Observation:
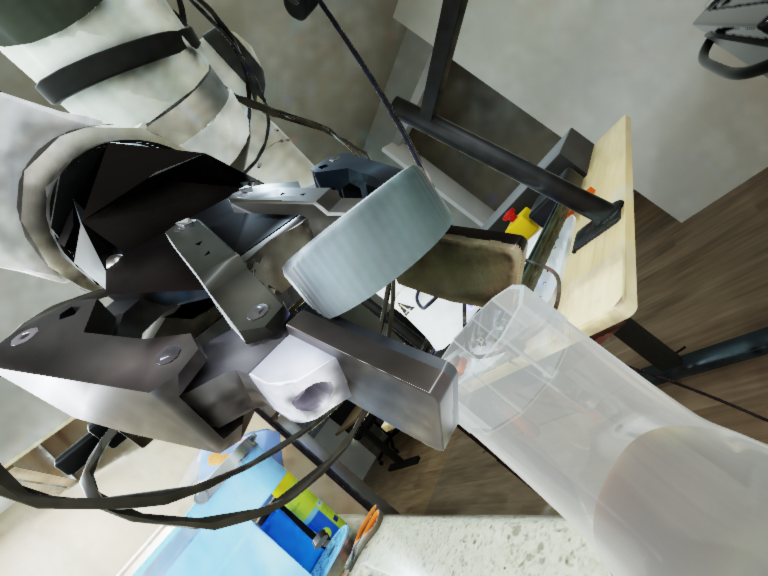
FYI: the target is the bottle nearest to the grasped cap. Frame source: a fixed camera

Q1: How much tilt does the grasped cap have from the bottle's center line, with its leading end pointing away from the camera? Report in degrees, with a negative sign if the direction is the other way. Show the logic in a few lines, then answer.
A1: If it were straight, the grasped cap would be seen about 97° from end-on
It's seen about 80° from end-on
Its back end leans 97 - 80 = 17° nearer to the camera, so its leading end points further from the camera
So: 17
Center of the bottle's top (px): (471, 339)
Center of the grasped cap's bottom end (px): (384, 266)
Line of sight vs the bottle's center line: 76°
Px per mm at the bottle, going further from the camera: 1.0
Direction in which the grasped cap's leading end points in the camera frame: [0.60, 0.77, 0.22]
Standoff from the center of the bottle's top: 28.3 mm
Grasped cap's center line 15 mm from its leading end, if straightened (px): (338, 229)
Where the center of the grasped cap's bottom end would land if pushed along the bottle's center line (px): (473, 337)
